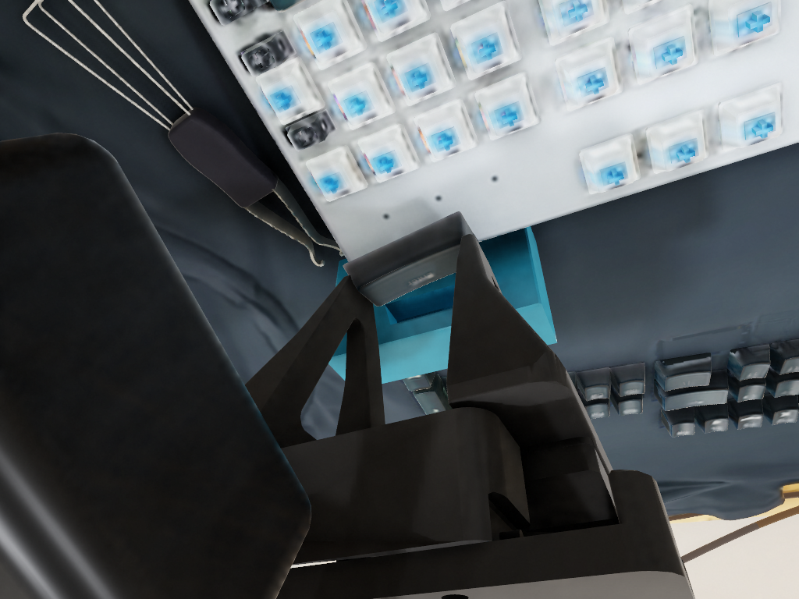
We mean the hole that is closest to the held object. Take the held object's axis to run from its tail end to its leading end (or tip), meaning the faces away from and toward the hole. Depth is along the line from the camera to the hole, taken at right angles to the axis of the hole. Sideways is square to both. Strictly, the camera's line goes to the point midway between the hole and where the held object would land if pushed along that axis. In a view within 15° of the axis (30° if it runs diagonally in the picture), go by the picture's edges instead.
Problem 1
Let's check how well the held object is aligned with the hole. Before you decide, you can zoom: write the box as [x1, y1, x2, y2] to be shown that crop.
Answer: [360, 170, 580, 390]
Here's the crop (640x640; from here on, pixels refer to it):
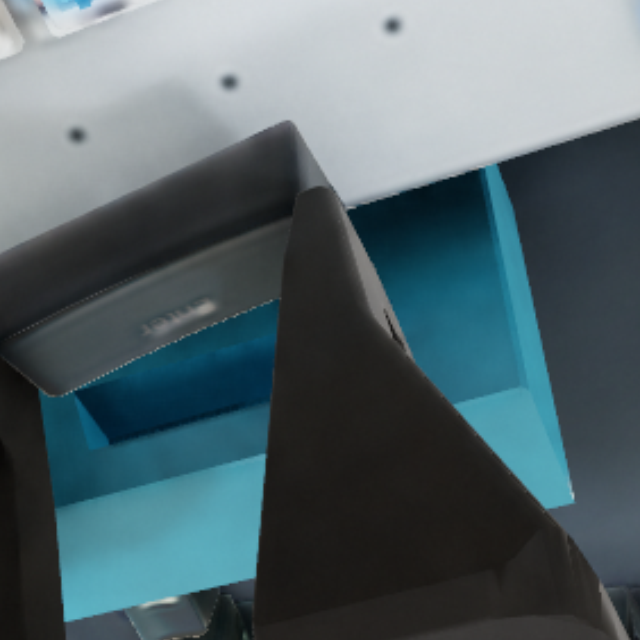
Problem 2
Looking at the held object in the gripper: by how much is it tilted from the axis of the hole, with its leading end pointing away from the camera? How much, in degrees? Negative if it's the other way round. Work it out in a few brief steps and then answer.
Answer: Leading end at (189, 314)
10 mm back along its center line: (152, 270)
If it were straight, that would be at (154, 256)
The difference has a component of 9.8 px nearer to the camera
At about 5.81 px/mm, that's 9.8 / 5.81 = 1.7 mm
Its tail end leans asin(1.7 / 10) = 10° that way, so its leading end points further from the camera
=> 10
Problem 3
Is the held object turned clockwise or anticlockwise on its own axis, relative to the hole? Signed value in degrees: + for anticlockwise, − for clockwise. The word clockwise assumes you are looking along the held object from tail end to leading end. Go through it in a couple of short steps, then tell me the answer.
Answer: Across its leading end, its midline runs from (33, 382) to (355, 241)
Matched to the hole, that would run from (31, 363) to (360, 260)
So it's rolled about 7° anticlockwise
=> 7
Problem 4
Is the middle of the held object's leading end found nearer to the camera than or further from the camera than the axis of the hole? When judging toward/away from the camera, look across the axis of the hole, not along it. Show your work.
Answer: Leading end at (189, 314), hole at (227, 379)
Gap along the axis ≈ 18.0 mm
Pushed straight in, it lands at (246, 407)
Its miss has a component of 33.7 px nearer to the camera
Scale that way ≈ 5.75 px/mm
Offset = 33.7 / 5.75 = 5.9 mm
=> Nearer
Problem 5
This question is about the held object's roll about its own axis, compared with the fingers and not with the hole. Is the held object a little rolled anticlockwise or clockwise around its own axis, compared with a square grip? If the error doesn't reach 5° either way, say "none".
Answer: Anticlockwise
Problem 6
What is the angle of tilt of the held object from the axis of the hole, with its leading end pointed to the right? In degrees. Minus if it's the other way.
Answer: 5
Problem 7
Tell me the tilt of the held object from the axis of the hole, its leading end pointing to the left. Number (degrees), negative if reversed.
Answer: -5
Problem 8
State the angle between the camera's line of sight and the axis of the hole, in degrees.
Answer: 45
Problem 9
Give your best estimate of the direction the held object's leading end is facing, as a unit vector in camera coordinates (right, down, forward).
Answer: [0.44, 0.45, 0.78]
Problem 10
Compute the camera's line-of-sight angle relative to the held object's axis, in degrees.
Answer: 39
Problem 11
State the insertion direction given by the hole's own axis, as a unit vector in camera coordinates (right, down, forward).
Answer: [0.42, 0.61, 0.67]
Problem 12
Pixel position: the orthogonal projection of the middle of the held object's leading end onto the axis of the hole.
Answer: (169, 286)
